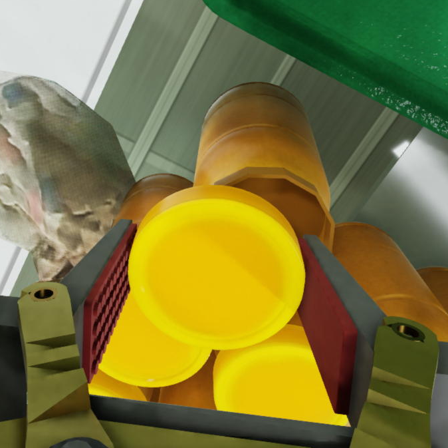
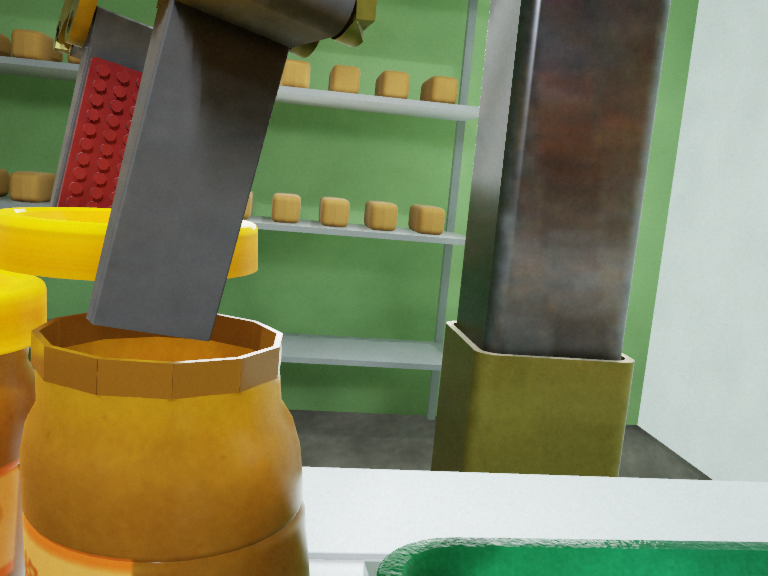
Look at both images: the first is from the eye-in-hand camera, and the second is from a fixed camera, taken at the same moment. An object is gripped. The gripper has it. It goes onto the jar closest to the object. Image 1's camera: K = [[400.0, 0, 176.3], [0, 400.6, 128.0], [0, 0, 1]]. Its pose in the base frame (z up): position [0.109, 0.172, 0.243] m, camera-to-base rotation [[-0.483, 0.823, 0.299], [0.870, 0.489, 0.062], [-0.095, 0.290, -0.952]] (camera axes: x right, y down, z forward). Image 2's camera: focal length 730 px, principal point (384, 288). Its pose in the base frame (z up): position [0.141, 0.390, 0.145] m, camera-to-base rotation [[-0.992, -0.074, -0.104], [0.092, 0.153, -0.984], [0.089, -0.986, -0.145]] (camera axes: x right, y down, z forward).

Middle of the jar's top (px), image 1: (263, 237)
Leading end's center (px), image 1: (214, 261)
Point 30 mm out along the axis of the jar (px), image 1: (274, 291)
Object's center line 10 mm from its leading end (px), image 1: (214, 279)
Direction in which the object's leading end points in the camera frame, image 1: [0.11, -0.30, 0.95]
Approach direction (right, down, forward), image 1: [0.10, -0.29, 0.95]
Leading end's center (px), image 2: (130, 263)
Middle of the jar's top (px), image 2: (164, 331)
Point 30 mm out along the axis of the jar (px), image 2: (170, 194)
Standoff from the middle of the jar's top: 12.6 mm
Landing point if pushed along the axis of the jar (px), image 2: (128, 315)
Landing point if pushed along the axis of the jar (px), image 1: (215, 241)
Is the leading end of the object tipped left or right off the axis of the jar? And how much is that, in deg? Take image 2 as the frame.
1° right
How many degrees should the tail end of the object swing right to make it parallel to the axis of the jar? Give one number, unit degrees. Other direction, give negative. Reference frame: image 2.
1
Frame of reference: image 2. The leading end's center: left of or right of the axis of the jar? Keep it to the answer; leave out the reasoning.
Left
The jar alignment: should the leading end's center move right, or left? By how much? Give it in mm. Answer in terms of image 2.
8.0 mm right
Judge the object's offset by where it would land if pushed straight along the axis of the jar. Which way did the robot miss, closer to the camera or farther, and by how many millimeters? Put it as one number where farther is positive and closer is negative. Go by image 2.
+16.4 mm
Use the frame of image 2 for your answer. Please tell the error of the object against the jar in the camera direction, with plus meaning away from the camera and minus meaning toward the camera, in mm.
+16.4 mm
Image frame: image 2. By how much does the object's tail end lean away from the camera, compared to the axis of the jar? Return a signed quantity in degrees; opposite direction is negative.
0
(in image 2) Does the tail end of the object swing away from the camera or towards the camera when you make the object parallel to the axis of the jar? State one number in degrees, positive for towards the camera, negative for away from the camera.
0
